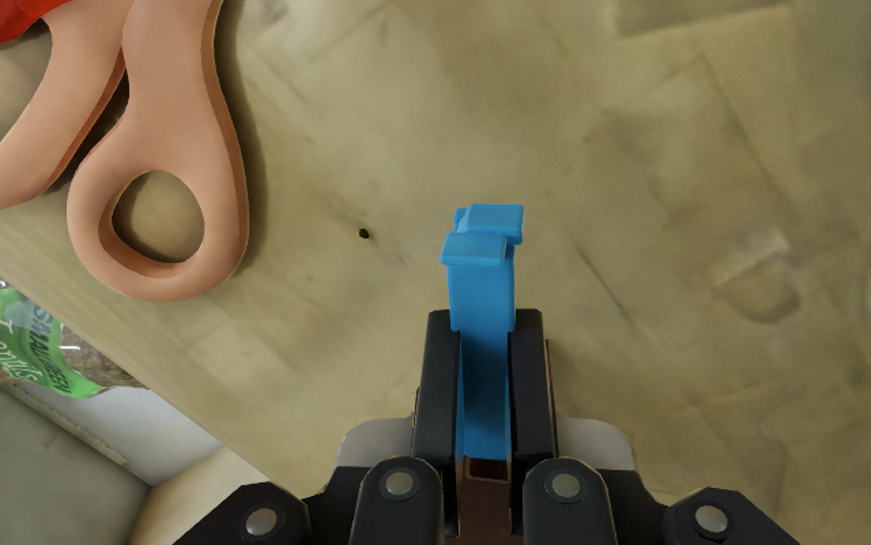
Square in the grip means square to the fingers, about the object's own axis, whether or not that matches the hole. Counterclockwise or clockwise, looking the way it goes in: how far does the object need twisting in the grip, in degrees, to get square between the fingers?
counterclockwise, 5 degrees
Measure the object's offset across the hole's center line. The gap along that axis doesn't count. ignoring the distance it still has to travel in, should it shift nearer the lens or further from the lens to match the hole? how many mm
further from the lens, 2.5 mm
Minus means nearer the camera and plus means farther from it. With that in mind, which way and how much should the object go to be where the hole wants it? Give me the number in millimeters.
+2.5 mm
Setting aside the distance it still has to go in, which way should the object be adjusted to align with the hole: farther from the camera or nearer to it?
Farther
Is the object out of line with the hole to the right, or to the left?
left
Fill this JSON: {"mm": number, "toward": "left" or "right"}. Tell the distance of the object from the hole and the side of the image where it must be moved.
{"mm": 2.5, "toward": "right"}
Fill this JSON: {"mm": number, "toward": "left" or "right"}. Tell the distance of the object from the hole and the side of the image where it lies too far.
{"mm": 2.5, "toward": "left"}
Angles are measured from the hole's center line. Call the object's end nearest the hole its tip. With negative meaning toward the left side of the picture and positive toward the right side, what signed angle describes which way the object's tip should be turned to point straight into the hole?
-11°
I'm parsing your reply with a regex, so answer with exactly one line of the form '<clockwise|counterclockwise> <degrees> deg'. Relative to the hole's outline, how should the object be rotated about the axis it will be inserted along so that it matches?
counterclockwise 6 deg
